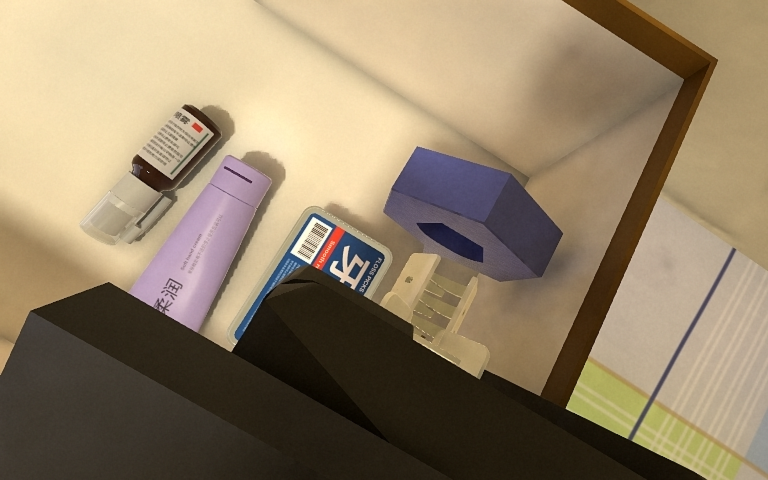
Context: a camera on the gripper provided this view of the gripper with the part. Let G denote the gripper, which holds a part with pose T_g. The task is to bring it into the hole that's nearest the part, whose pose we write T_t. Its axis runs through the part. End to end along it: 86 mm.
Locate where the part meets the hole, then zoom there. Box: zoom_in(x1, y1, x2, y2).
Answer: zoom_in(380, 210, 550, 380)
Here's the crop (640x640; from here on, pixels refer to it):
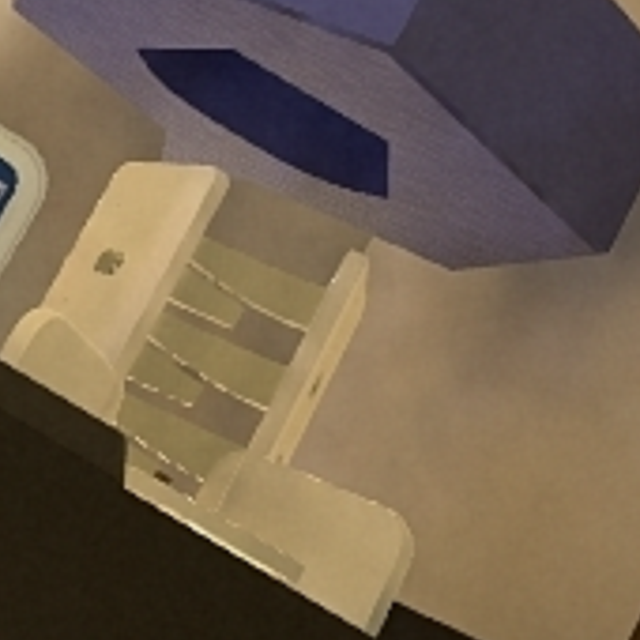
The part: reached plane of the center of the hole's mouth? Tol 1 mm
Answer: No
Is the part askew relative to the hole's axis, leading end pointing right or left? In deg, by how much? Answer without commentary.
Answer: Left, 0.9°
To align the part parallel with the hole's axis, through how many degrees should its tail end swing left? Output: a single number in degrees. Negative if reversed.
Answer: 0.9
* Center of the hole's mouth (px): (271, 118)
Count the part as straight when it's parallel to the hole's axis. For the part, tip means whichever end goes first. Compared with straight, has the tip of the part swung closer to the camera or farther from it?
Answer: farther
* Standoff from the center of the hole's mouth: 12 mm
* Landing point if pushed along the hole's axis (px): (304, 136)
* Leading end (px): (255, 225)
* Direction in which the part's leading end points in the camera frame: [0.49, -0.83, 0.24]
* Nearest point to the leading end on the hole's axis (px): (222, 206)
